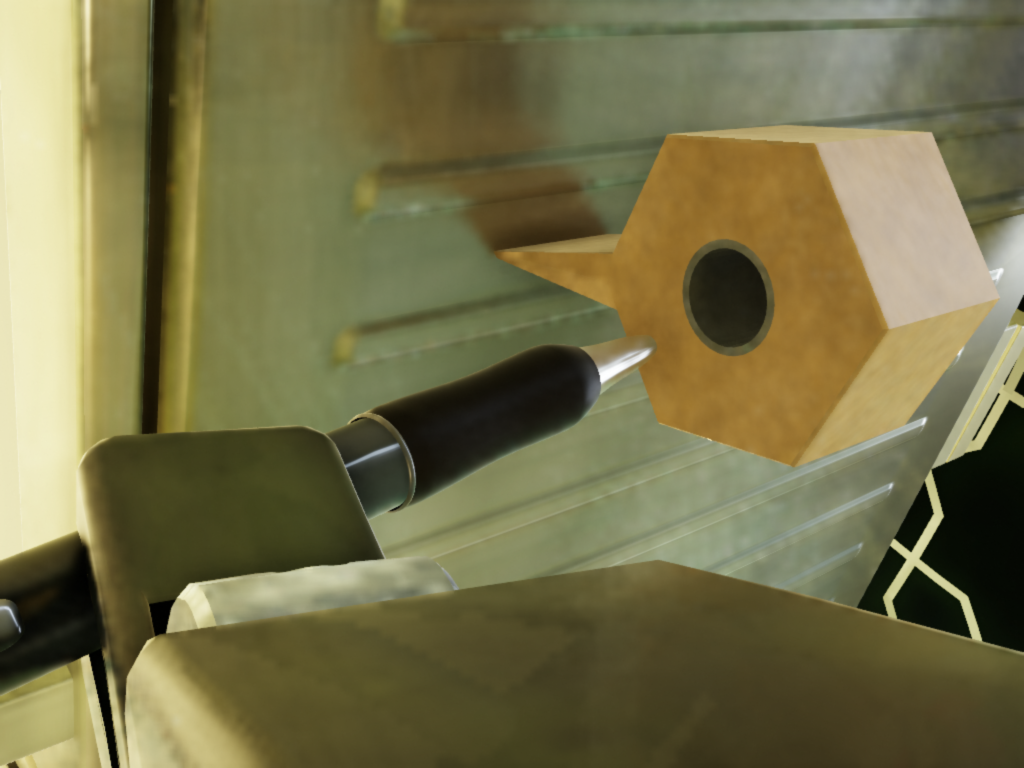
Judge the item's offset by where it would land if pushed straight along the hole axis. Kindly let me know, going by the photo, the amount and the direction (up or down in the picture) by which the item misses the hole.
Down, 3.9 mm
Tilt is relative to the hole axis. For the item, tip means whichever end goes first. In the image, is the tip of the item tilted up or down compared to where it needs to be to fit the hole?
up
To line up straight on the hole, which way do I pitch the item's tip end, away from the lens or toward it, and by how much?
Toward the lens, 7.2°
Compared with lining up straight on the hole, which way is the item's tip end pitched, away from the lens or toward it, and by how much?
Away from the lens, 7.2°
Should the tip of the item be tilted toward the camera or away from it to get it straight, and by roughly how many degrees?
Toward the camera, 7.2°
